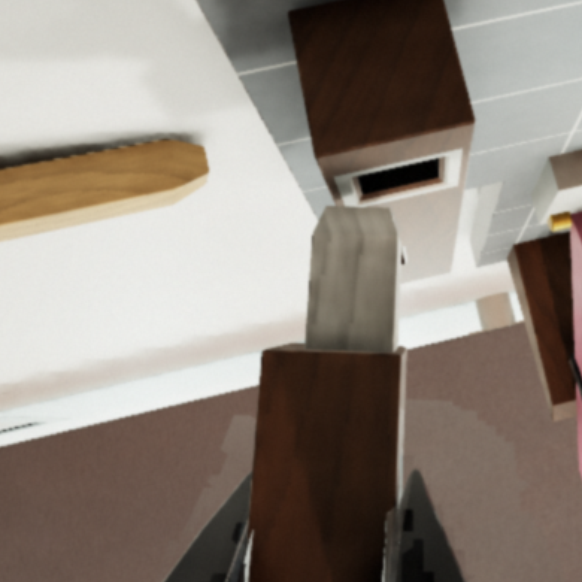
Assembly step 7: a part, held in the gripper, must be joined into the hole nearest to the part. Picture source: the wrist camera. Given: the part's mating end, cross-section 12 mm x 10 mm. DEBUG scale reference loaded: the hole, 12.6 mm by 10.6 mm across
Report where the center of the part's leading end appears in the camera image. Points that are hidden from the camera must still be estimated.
(360, 211)

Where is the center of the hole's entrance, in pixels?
(400, 181)

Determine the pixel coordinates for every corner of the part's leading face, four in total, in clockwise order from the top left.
(320, 205), (393, 207), (397, 216), (330, 214)

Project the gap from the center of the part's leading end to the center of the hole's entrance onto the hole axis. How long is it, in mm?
3 mm

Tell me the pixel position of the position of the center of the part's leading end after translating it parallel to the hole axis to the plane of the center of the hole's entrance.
(355, 185)

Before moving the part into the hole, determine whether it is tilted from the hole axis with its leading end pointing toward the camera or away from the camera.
Toward

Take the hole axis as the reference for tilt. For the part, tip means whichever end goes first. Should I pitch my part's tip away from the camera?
Yes.

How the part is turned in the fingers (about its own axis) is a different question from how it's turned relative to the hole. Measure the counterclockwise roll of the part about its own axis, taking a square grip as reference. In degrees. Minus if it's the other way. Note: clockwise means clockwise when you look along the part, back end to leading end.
0.4

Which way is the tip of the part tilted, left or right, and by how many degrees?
Right, 14.7 degrees

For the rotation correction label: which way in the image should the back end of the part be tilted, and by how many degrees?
Right, 14.7°

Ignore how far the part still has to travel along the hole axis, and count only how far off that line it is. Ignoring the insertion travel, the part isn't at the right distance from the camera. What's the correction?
Move it farther from the camera.

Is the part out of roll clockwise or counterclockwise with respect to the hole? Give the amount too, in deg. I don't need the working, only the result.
Counterclockwise, 1.0 degrees

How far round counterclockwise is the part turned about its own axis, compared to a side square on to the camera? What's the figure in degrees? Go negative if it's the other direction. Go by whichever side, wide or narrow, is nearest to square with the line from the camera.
4.9
